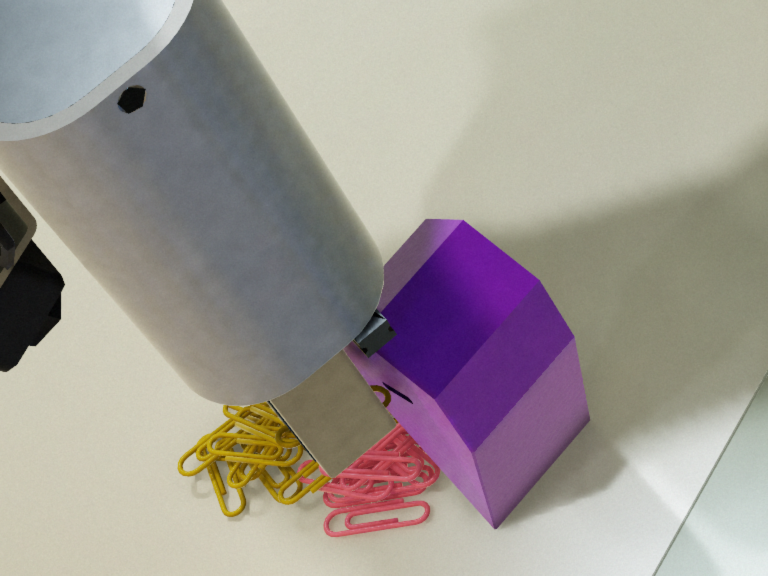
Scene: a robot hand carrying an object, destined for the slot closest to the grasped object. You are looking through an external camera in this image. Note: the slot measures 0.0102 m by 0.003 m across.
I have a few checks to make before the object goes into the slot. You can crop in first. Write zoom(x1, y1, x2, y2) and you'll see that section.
zoom(340, 310, 440, 410)
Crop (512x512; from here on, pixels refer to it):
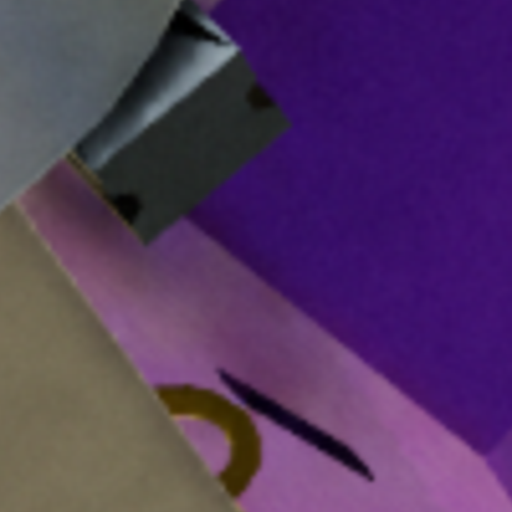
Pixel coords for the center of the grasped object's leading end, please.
(250, 415)
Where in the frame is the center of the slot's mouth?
(295, 424)
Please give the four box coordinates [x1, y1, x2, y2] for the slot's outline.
[217, 369, 373, 480]
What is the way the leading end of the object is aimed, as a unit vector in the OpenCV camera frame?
[0.85, -0.40, 0.33]
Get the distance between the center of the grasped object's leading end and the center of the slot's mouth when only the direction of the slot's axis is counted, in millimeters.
1.3 mm
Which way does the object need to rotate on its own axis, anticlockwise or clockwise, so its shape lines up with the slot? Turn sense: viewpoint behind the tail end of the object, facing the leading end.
Anticlockwise
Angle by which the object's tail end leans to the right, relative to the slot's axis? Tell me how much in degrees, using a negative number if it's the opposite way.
-21
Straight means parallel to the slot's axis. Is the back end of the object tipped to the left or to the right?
left
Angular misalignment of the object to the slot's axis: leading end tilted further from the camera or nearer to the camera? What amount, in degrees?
Further, 8°
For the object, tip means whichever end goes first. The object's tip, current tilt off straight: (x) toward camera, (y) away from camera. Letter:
y
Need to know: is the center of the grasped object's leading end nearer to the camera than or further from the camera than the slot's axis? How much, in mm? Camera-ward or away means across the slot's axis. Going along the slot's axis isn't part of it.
Nearer, 1.0 mm
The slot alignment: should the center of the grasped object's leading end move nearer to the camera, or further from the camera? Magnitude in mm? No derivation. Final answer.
Further, 1.0 mm
